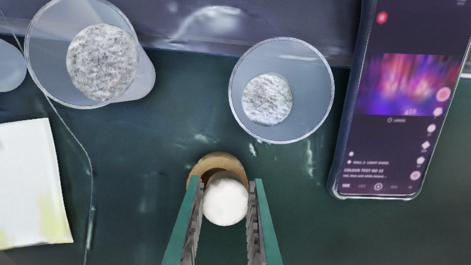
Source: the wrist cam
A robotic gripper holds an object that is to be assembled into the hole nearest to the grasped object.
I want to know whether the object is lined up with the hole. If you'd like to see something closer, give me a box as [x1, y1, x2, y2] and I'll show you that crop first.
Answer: [170, 140, 270, 240]
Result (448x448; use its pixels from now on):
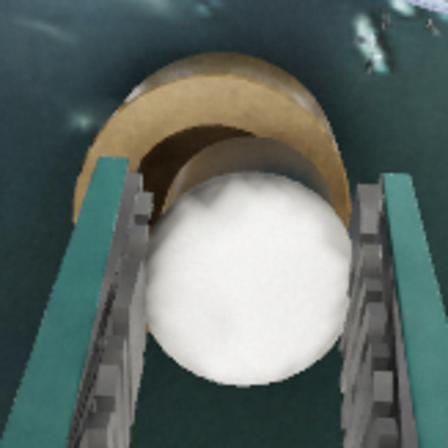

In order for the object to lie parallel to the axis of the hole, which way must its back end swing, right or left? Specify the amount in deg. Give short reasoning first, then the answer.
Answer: Leading end at (249, 217)
20 mm back along its center line: (248, 277)
If it were straight, that would be at (246, 269)
The difference has a component of 3.5 px right
At about 7.24 px/mm, that's 3.5 / 7.24 = 0.5 mm
Its back end leans asin(0.5 / 20) = 1° that way, so its leading end points left
Answer: 1 degree left

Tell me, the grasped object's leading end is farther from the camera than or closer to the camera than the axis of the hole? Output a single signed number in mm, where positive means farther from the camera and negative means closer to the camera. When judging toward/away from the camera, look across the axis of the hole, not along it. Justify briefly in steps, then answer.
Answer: Leading end at (249, 217), hole at (212, 212)
Gap along the axis ≈ 3.2 mm
Pushed straight in, it lands at (249, 210)
Its miss has a component of 5.6 px closer to the camera
Scale that way ≈ 5.89 px/mm
Offset = 5.6 / 5.89 = 1.0 mm
Answer: -1.0

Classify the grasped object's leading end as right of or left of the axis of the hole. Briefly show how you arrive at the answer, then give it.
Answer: Leading end at (249, 217), hole at (212, 212)
Gap along the axis ≈ 3.2 mm
Pushed straight in, it lands at (249, 210)
Its miss has a component of 36.8 px right
Scale that way ≈ 5.98 px/mm
Offset = 36.8 / 5.98 = 6.2 mm
Answer: right

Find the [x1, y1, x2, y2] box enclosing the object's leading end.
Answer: [163, 134, 334, 298]

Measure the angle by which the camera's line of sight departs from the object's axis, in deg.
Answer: 23

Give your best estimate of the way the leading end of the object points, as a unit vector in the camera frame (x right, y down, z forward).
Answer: [-0.05, -0.09, 0.99]

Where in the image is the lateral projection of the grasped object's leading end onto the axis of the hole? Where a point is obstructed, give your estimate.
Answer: (211, 219)
